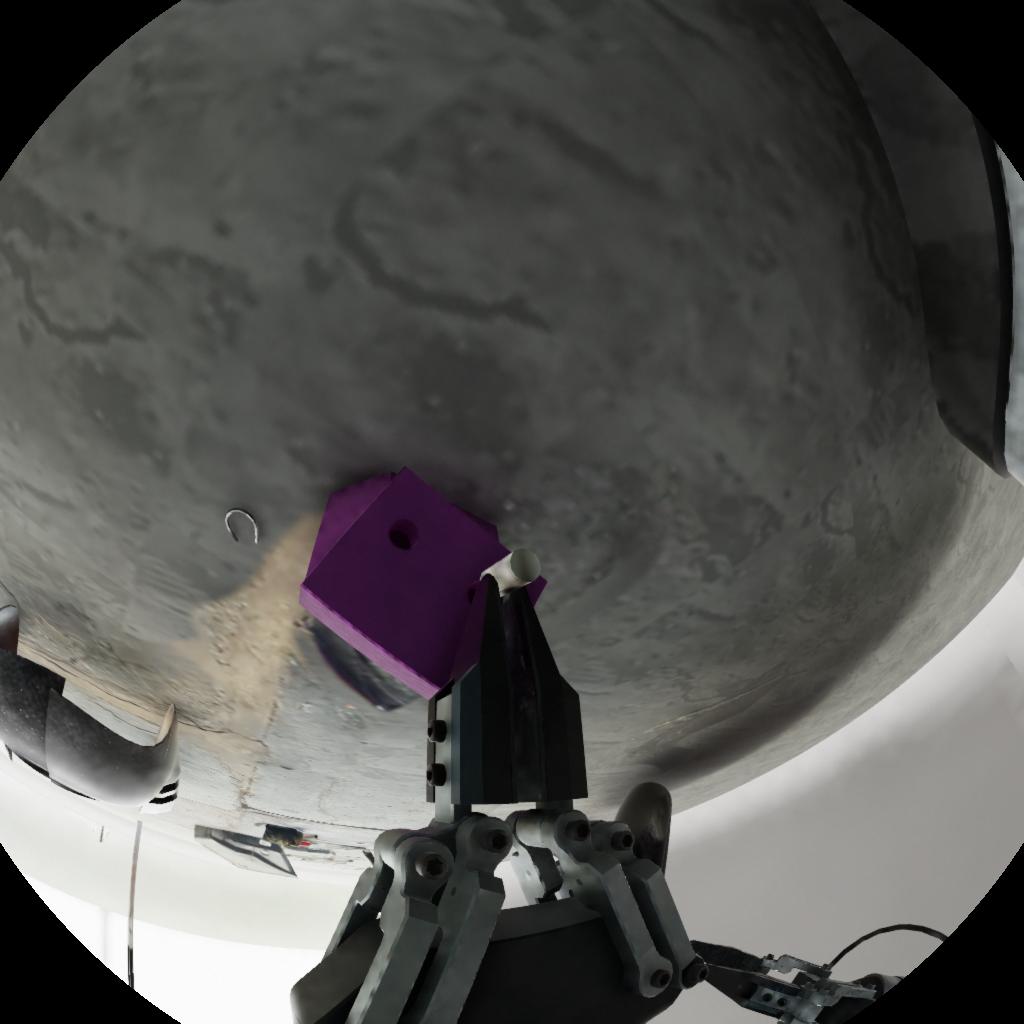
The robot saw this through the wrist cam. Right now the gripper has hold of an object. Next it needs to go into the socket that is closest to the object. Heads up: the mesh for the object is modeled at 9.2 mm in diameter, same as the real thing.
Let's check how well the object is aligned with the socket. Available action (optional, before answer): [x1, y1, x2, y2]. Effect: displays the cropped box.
[420, 530, 560, 670]
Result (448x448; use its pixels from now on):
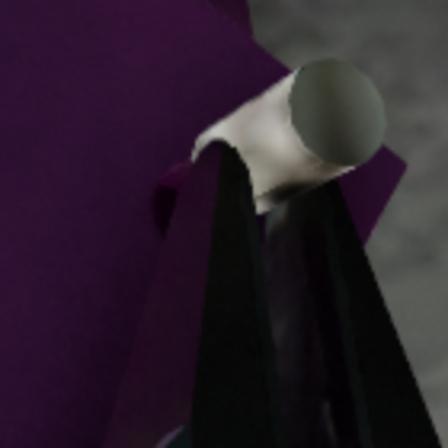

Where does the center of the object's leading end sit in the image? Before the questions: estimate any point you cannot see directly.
(237,169)

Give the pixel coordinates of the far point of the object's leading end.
(275,149)

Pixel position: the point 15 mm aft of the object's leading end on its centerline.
(321,121)

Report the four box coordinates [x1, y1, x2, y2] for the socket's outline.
[152, 161, 243, 258]

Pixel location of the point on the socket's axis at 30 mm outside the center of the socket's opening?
(349,132)

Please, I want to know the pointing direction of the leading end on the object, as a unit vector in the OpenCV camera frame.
[-0.49, 0.39, 0.78]

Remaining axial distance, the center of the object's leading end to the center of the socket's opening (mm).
16.5 mm

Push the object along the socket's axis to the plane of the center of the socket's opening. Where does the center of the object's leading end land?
(165,207)

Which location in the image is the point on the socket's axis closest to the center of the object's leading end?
(273,171)

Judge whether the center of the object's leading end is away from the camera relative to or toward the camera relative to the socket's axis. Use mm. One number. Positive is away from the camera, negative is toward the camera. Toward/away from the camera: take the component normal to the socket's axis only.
-3.2

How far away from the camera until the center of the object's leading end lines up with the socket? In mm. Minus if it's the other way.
3.2

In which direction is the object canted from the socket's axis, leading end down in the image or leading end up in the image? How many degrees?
down, 1°

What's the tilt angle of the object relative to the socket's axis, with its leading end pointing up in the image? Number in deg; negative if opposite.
-1
